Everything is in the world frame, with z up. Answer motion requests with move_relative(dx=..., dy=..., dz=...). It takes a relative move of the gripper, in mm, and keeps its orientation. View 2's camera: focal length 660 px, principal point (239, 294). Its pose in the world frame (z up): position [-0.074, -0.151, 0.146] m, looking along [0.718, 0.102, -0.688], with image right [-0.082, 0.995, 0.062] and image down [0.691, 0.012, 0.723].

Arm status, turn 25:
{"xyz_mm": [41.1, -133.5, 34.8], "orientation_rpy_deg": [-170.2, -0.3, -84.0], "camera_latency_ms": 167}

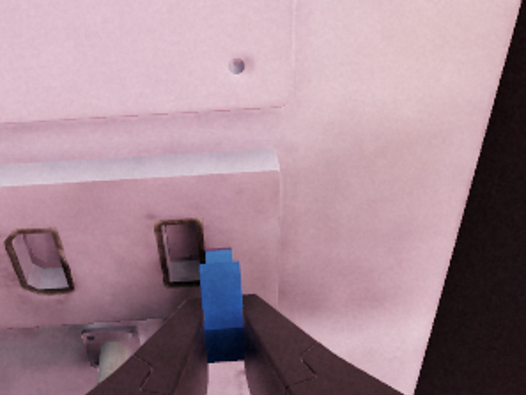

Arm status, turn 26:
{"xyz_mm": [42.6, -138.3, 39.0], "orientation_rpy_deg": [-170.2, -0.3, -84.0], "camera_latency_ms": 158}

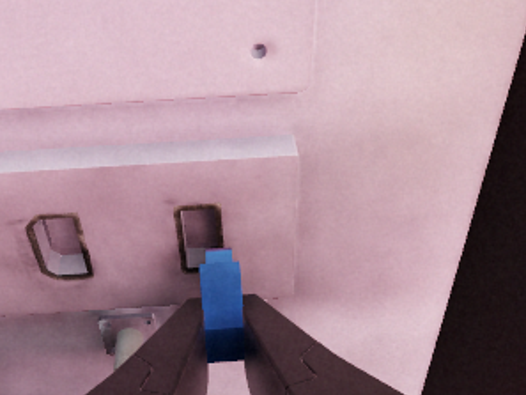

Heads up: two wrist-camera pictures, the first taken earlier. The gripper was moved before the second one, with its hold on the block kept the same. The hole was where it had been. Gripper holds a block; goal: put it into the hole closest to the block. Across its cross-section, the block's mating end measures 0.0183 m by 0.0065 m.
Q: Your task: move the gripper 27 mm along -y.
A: move_relative(dx=0.0, dy=-27.0, dz=0.0)
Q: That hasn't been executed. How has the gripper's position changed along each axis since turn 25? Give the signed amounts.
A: [1.5, -4.8, 4.2]
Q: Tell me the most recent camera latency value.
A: 158 ms
